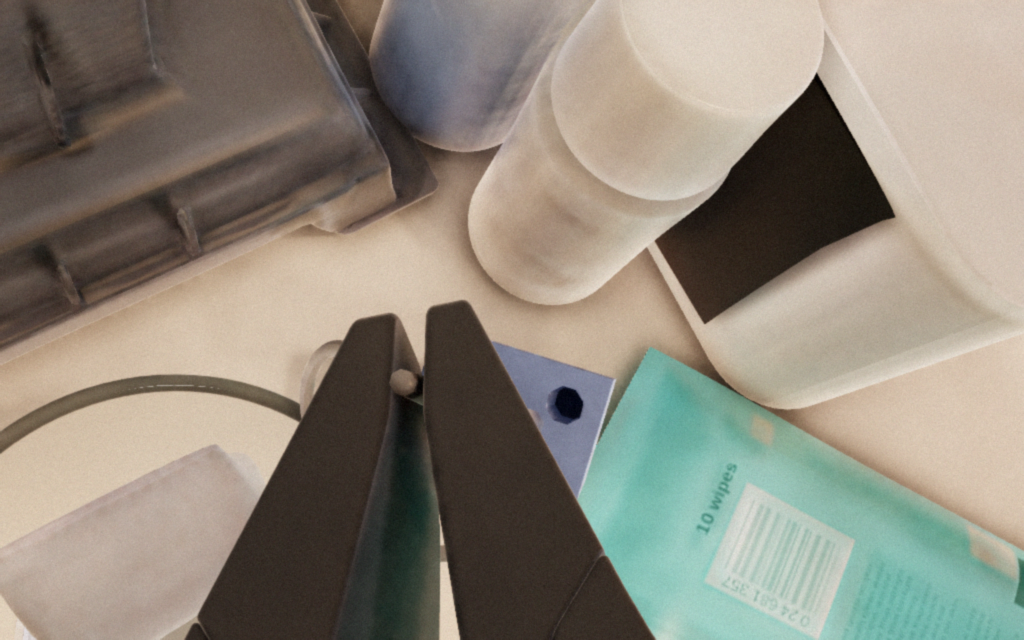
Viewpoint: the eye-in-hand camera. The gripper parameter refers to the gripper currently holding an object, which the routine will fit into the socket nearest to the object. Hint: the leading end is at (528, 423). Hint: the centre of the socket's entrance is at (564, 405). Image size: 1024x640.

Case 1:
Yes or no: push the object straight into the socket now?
No. Tilt the object's rear end 4° toward the bottom of the picture, pivoting on its leading end. Move the object 6.2 mm to the right and 3.1 mm toward the top of the picture. Then slide it straight in.

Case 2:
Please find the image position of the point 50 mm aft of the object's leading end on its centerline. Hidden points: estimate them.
(492, 412)

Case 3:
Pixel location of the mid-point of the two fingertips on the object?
(422, 344)

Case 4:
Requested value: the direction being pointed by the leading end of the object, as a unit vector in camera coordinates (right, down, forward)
[0.11, 0.12, 0.99]

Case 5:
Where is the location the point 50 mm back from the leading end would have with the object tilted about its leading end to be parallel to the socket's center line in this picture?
(495, 438)

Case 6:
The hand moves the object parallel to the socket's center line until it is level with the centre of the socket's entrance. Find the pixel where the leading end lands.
(530, 422)
